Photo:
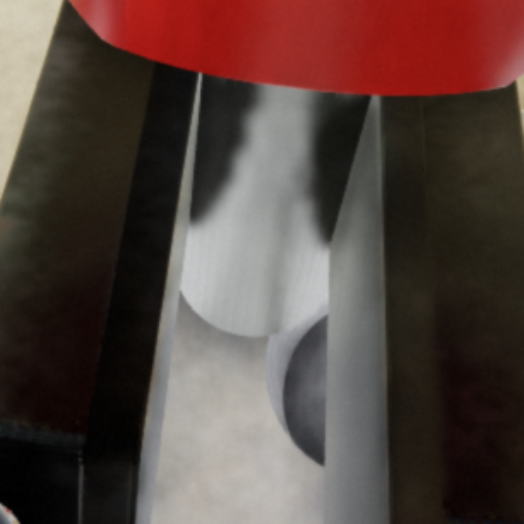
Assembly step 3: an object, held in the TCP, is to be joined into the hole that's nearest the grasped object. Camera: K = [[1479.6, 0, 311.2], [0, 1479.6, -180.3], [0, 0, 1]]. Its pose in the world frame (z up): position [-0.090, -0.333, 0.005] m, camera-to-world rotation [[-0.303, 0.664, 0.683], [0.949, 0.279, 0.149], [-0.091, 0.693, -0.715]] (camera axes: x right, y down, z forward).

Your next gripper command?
Swing the object's back end 8° to the left and 9° toward the bottom of the picture, pivoting on its leading end. Shift the object 7.8 mm to the right and 6.6 mm toward the bottom of the picture. Then push it straight in.

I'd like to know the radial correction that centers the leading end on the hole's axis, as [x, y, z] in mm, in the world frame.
[-0.9, 8.5, 5.6]

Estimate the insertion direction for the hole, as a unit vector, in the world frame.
[0.90, 0.31, -0.31]

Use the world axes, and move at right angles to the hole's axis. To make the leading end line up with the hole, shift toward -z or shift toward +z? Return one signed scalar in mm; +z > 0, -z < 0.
5.6

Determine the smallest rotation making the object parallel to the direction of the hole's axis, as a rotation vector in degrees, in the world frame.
[-1, 10, 7]

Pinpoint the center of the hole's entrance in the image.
(370, 364)

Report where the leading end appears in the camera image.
(253, 257)

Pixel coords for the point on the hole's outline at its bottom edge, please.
(372, 479)

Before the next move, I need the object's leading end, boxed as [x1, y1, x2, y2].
[172, 181, 333, 339]

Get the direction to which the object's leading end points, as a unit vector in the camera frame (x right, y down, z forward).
[-0.09, 0.60, 0.80]

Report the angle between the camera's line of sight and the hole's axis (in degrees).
8°

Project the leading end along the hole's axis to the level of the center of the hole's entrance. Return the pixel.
(257, 265)

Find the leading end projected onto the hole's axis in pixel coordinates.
(369, 358)

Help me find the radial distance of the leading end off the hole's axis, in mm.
10.2 mm

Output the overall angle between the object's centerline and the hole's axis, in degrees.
12°
